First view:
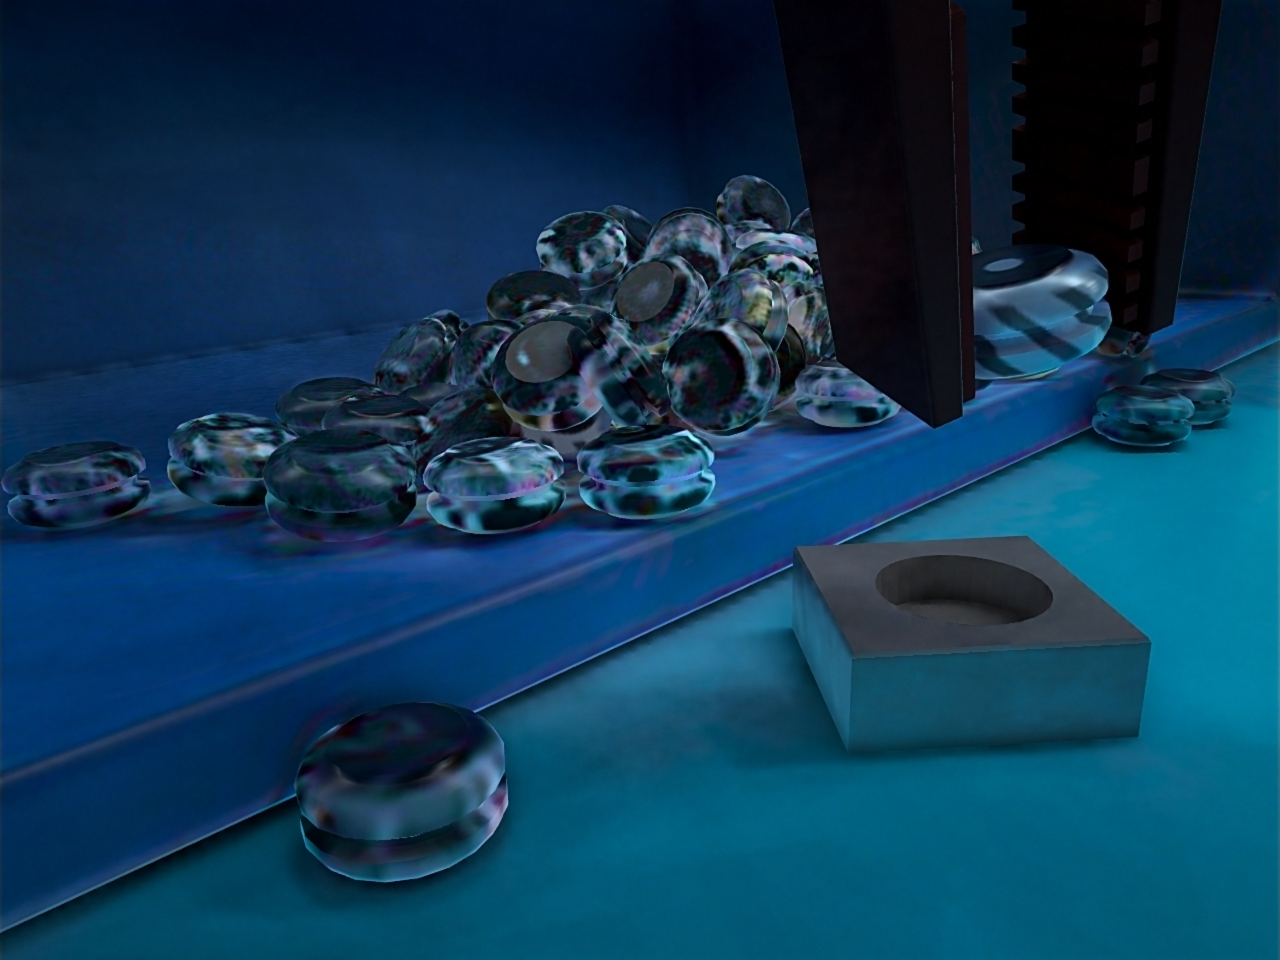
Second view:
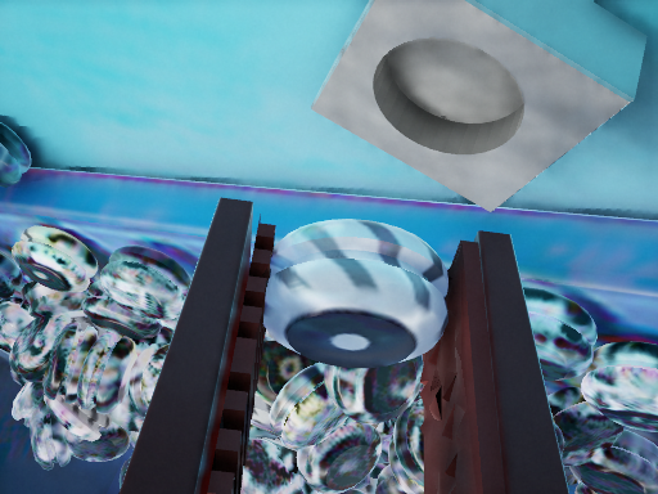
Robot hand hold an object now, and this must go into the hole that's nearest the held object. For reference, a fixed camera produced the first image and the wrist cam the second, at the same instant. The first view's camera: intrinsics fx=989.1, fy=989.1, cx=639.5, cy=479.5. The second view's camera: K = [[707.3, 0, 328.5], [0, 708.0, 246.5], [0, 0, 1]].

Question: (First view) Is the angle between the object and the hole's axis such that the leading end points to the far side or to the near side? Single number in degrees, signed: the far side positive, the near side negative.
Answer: 11
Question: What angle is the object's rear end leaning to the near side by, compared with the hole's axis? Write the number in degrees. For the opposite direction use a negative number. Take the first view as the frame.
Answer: 11
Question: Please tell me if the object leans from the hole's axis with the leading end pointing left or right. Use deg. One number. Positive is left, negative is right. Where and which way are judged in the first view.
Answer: -11
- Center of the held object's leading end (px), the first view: (1014, 356)
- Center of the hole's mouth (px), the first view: (961, 587)
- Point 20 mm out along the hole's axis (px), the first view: (972, 447)
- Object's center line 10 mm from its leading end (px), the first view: (1005, 280)
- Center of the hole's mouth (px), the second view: (445, 100)
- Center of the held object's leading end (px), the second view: (357, 255)
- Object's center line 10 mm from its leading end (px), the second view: (351, 327)
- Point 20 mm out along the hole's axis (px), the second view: (406, 201)
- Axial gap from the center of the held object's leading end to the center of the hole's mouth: 32.3 mm
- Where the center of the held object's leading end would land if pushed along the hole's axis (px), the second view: (430, 81)
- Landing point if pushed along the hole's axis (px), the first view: (994, 591)
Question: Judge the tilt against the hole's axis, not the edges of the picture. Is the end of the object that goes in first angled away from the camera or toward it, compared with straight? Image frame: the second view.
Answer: away
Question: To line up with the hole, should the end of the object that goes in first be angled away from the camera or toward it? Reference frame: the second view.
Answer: toward
